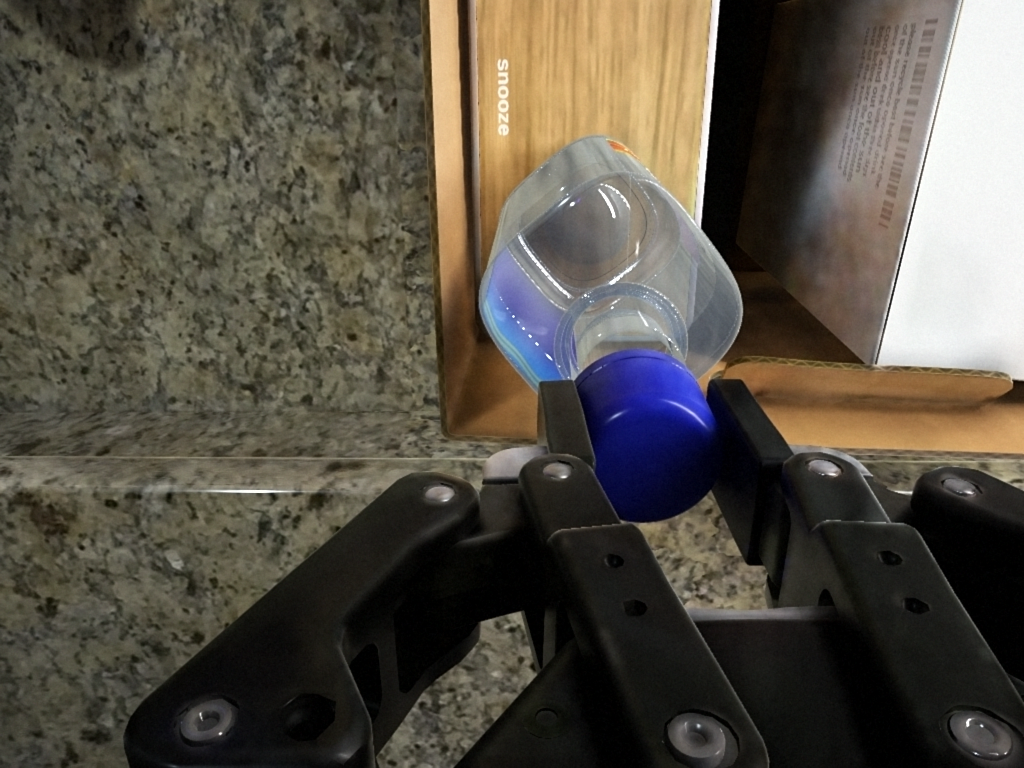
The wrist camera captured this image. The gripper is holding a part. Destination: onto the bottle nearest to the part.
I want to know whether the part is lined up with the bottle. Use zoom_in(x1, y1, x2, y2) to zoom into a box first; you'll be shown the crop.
zoom_in(510, 240, 750, 480)
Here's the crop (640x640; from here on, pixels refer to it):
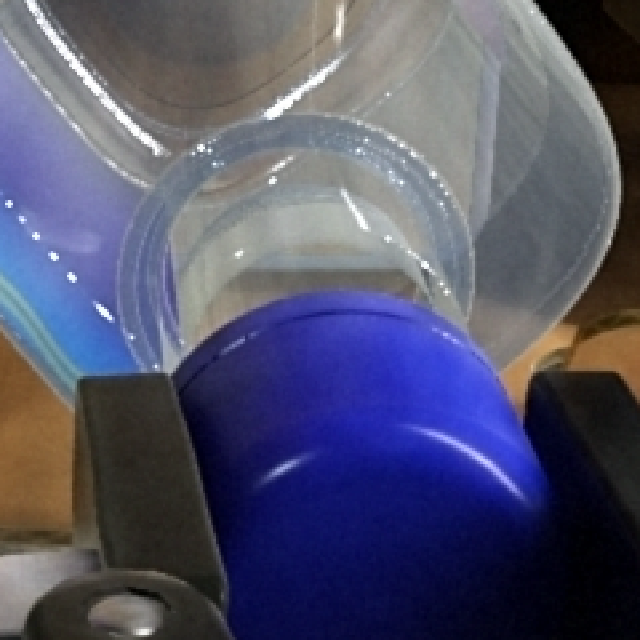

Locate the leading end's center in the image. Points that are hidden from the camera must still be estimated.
(325, 457)

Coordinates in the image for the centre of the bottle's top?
(317, 370)

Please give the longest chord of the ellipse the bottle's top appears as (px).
311

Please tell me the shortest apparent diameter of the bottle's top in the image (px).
280

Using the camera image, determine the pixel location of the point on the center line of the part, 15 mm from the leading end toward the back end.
(358, 555)

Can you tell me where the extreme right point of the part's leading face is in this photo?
(509, 407)

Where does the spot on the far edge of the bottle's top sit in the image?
(352, 504)

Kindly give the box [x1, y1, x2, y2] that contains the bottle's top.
[164, 224, 473, 508]

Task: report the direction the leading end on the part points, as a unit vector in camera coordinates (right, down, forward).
[-0.03, -0.46, 0.89]

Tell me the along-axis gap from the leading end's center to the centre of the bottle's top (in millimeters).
4.1

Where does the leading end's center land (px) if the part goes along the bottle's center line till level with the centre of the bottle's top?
(320, 437)

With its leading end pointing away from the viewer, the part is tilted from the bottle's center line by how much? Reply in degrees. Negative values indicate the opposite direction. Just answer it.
-6

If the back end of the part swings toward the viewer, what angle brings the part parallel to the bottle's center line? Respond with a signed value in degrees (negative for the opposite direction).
6

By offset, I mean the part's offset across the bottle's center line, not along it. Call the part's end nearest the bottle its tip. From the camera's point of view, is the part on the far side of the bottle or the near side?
The far side

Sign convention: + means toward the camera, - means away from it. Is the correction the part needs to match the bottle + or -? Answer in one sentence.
The correction is +.

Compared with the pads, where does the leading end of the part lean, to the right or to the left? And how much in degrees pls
0 degrees

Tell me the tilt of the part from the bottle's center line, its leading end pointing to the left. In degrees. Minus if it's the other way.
2
